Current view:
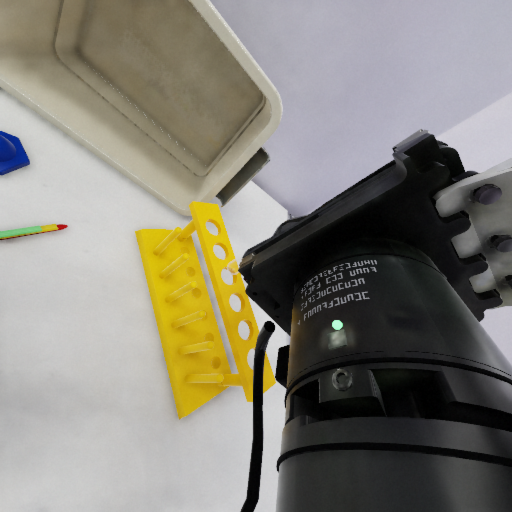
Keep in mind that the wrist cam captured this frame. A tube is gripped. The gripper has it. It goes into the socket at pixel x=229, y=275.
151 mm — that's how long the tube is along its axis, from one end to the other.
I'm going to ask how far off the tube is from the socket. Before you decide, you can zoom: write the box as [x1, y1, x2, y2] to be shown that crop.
[160, 220, 260, 320]
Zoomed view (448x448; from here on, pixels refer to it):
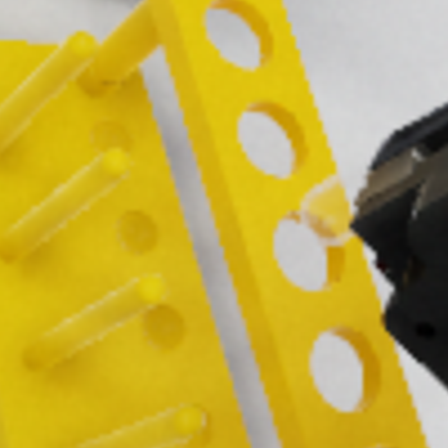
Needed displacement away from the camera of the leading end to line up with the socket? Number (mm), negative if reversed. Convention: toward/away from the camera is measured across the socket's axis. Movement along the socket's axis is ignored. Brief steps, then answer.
Leading end at [309, 226], socket at [310, 250]
Gap along the axis ≈ 16.7 mm
Pushed straight in, it lands at [271, 247]
Its miss has a component of 33.4 px closer to the camera
Scale that way ≈ 2.99 px/mm
Offset = 33.4 / 2.99 = 11.2 mm
Final answer: 11.2
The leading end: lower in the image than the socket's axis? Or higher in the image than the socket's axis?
Higher
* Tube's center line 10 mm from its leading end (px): [338, 209]
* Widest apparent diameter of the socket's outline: 84 px
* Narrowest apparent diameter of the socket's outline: 64 px
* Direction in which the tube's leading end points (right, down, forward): [-0.74, 0.44, 0.51]
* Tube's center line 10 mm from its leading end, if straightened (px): [334, 212]
